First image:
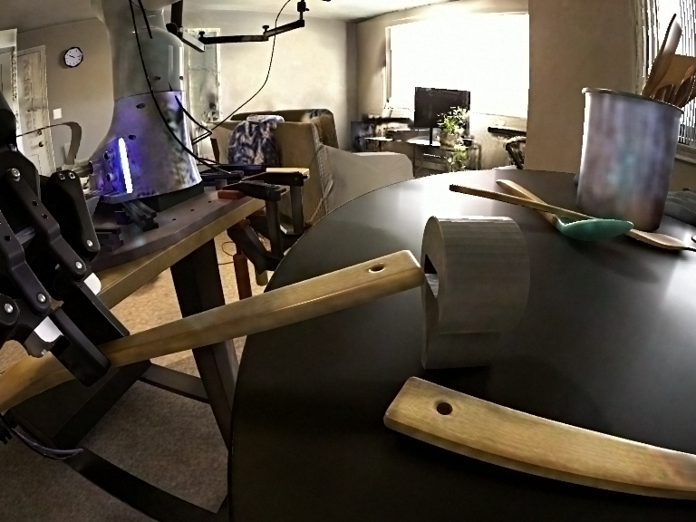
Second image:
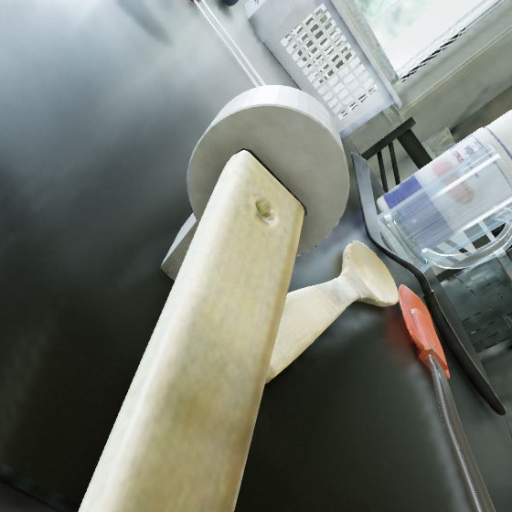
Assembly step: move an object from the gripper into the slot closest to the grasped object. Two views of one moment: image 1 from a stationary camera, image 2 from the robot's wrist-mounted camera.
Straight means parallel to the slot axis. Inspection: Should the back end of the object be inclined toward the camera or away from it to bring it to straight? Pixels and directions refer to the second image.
The back end should be inclined 16.7° toward the camera.

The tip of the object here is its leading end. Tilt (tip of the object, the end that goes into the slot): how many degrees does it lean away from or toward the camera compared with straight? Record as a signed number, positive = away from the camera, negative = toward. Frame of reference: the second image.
-16.7°

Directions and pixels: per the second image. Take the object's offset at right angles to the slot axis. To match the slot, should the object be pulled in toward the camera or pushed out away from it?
Pushed out

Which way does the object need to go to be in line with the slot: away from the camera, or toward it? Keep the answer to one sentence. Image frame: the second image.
It needs to go away from the camera.

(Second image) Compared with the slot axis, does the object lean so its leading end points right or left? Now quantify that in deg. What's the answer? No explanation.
Right, 5.1°

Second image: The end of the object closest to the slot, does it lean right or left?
It leans right.
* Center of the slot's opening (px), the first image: [430, 274]
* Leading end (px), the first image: [418, 264]
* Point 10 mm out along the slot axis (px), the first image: [406, 274]
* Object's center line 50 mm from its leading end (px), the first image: [300, 302]
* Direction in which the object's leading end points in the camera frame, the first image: [0.95, -0.30, -0.03]
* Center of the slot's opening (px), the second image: [266, 190]
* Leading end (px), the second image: [268, 182]
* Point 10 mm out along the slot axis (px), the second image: [263, 202]
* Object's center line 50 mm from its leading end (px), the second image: [219, 318]
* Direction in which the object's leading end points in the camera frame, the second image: [0.25, -0.72, 0.65]
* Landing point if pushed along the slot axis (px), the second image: [269, 177]
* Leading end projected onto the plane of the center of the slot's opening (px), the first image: [430, 264]

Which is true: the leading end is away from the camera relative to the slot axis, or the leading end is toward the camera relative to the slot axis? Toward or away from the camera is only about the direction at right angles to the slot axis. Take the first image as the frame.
Away
